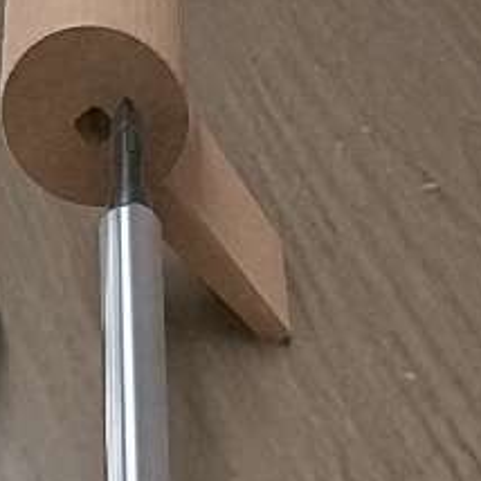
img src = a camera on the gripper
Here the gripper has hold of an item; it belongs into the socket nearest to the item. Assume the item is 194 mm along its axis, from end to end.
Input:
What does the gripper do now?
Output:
Swing the item's back end 10° towards the camera, pivoting on its leading end. Move the item 5 mm left and 5 mm away from the camera. Then slide it straight in.
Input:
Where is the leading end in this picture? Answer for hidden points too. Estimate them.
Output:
[127, 100]
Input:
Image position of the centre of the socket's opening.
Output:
[95, 126]
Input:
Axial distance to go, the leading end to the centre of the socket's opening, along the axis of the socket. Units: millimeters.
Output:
1 mm
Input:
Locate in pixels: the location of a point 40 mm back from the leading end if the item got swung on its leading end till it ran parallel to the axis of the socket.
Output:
[130, 333]
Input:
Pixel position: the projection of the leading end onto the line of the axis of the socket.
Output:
[95, 132]
